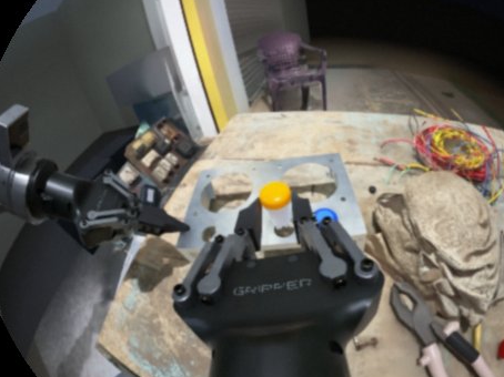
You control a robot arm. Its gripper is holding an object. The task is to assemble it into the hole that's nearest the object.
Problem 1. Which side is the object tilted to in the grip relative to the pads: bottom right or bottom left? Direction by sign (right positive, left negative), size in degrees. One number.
0

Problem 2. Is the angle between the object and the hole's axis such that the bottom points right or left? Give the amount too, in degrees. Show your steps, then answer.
Bottom at (282, 224)
50 mm back along its center line: (273, 190)
If it were straight, that would be at (275, 190)
The difference has a component of 1.2 px left
At about 1.19 px/mm, that's 1.2 / 1.19 = 1.0 mm
Its rear end leans asin(1.0 / 50) = 1° that way, so its bottom points right
=> 1° right

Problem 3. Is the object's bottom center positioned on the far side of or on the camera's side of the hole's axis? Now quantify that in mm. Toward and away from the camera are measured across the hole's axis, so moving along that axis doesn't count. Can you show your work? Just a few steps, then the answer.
Bottom at (282, 224), hole at (284, 228)
Gap along the axis ≈ 2.9 mm
Pushed straight in, it lands at (283, 226)
Its miss has a component of 2.8 px away from the camera
Scale that way ≈ 0.79 px/mm
Offset = 2.8 / 0.79 = 3.5 mm
=> 3.5 mm to the far side

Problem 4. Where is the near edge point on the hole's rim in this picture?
(286, 237)

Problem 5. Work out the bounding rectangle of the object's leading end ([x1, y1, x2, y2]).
[275, 218, 290, 230]

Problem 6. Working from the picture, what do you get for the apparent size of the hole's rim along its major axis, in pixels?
21

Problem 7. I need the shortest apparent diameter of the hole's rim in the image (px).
17

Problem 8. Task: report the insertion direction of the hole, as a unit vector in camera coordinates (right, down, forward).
[0.13, 0.70, 0.70]

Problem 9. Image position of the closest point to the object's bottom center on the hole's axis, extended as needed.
(283, 226)
